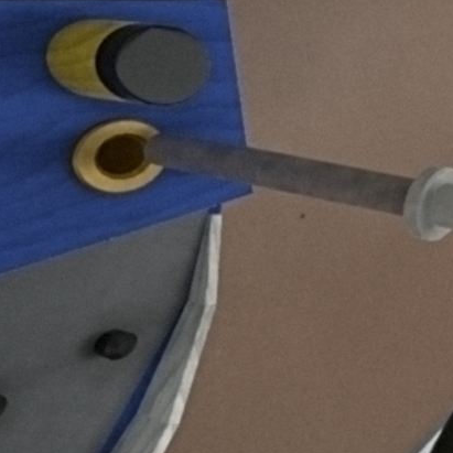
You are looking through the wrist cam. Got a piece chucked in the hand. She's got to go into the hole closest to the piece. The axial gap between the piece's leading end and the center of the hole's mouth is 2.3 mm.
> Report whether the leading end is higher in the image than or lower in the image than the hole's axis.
Higher
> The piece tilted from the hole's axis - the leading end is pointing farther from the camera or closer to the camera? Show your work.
If it were straight, the piece would be seen about 31° from end-on
It's seen about 36° from end-on
Its back end leans 36 - 31 = 5° farther from the camera, so its leading end points closer to the camera
Answer: Closer
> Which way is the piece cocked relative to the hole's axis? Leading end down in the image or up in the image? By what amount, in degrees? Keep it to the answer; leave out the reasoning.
Up, 1°
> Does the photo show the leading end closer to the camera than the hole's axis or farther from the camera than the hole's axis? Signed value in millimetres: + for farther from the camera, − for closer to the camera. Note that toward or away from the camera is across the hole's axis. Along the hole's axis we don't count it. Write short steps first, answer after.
Leading end at (157,147), hole at (124,156)
Gap along the axis ≈ 2.3 mm
Pushed straight in, it lands at (151,146)
Its miss has a component of 20.9 px farther from the camera
Scale that way ≈ 5.16 px/mm
Offset = 20.9 / 5.16 = 4.1 mm
Answer: 4.1
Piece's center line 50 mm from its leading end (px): (337,183)
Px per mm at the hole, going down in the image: 4.7
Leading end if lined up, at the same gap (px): (131,157)
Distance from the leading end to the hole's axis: 5.2 mm
